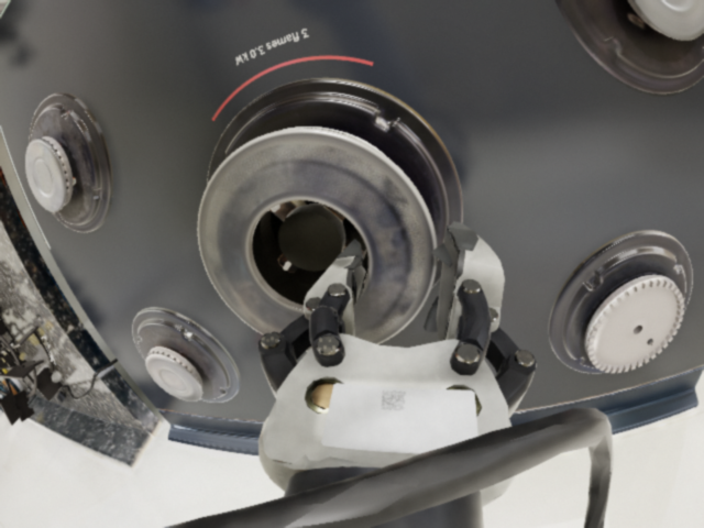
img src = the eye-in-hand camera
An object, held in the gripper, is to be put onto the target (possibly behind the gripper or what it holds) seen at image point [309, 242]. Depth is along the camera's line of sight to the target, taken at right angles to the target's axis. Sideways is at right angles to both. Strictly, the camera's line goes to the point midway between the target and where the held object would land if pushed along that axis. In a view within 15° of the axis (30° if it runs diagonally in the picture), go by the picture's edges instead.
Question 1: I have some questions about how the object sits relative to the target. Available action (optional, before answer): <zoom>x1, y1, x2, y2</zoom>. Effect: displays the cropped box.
<zoom>120, 50, 530, 460</zoom>
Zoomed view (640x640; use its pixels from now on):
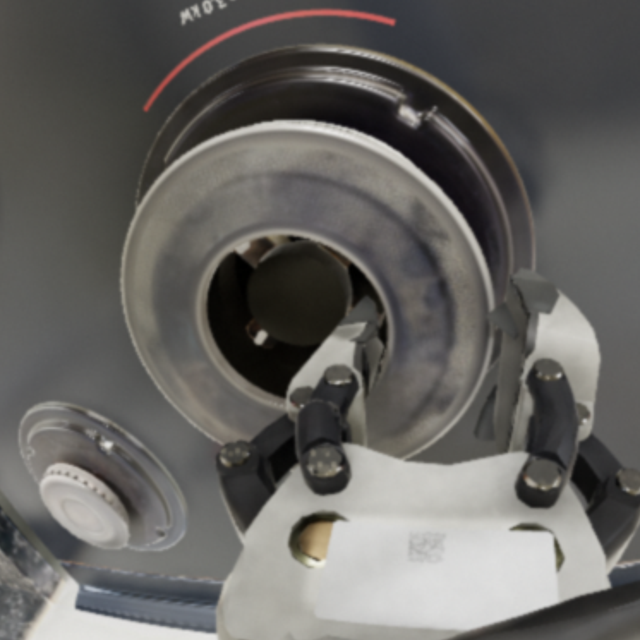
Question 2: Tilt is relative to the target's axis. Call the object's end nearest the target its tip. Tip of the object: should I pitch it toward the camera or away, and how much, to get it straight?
Toward, 3°
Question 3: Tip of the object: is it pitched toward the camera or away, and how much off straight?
Away, 3°
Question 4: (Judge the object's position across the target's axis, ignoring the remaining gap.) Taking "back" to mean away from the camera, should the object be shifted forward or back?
back
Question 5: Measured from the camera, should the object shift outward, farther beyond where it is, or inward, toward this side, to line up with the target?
Outward
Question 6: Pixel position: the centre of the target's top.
[295, 301]
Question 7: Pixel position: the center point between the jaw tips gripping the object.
[438, 322]
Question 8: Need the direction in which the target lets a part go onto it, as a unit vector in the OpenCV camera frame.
[0.18, -0.51, 0.84]
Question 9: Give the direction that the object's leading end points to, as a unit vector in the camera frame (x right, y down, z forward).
[0.16, -0.47, 0.87]
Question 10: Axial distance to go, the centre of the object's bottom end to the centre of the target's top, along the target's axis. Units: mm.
20.5 mm
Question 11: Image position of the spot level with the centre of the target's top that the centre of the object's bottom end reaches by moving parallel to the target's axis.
[309, 296]
